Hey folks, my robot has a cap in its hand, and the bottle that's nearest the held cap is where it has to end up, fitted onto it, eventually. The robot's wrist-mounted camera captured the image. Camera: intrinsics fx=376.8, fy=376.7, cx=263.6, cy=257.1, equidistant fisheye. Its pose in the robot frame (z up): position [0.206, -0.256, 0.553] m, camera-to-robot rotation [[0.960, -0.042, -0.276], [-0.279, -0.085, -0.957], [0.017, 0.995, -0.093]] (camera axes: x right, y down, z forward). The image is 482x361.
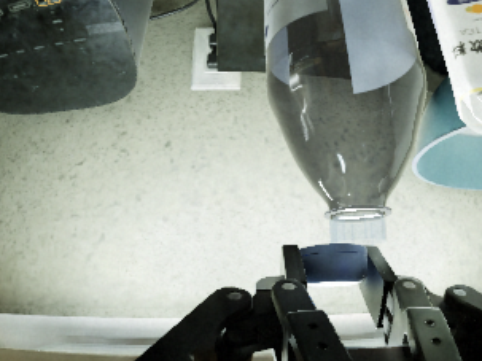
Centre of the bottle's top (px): (359, 243)
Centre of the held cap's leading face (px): (331, 250)
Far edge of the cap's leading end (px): (332, 256)
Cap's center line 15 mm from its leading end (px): (332, 283)
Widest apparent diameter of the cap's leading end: 71 px
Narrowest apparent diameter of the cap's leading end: 13 px
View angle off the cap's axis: 80°
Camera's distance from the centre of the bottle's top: 17.4 cm
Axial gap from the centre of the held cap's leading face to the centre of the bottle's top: 3.3 mm
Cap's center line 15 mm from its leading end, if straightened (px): (332, 284)
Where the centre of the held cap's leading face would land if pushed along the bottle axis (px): (330, 243)

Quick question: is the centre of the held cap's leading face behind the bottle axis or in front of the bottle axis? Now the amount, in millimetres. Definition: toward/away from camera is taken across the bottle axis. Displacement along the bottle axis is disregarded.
Hard to tell from this view: somewhere between 10.0 mm in front and 14.0 mm behind. I'd look again from closer, or from another side.

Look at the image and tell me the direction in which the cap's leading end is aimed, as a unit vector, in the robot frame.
[-0.02, -0.07, -1.00]

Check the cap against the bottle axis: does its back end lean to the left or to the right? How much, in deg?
Right, 1°

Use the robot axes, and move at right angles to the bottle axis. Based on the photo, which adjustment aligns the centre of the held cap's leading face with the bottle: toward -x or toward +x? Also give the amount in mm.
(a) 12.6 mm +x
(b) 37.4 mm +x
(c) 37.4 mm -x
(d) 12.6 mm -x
a

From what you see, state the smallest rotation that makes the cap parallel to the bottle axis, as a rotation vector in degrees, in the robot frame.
[4, -1, 0]

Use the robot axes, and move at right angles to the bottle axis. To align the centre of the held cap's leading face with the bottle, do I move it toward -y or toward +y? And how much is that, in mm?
Hard to tell from this view: somewhere between 24.0 mm -y and 0.0 mm. I'd look again from closer, or from another side.
